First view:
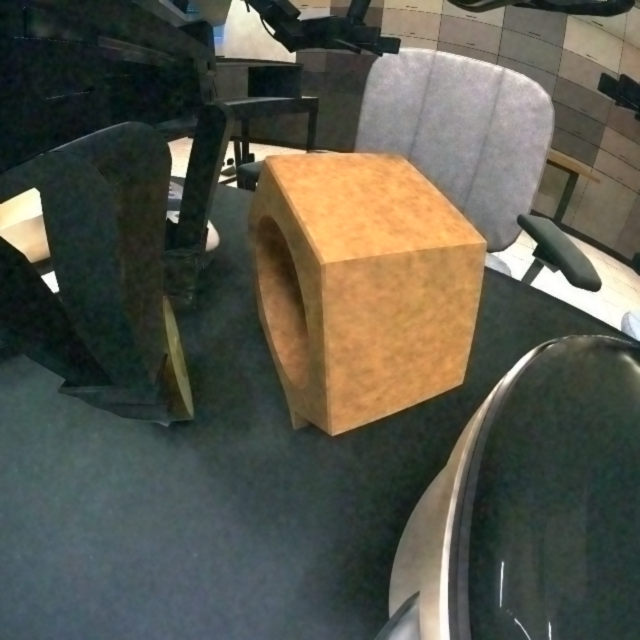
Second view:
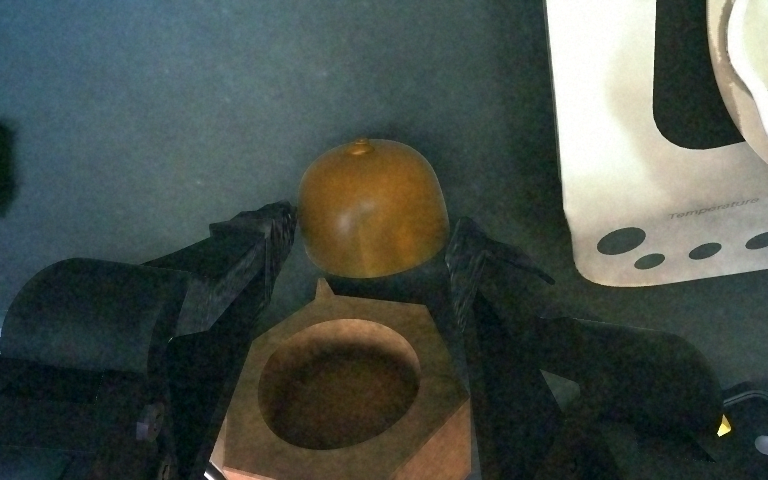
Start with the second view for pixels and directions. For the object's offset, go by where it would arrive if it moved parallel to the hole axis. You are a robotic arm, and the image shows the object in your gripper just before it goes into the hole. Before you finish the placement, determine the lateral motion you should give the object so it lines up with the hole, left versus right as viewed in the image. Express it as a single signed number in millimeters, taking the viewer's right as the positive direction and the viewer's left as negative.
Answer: -20 mm

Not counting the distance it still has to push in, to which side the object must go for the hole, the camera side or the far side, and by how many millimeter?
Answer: To the camera side, 23 mm.

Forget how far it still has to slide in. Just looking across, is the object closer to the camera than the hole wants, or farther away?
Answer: farther away
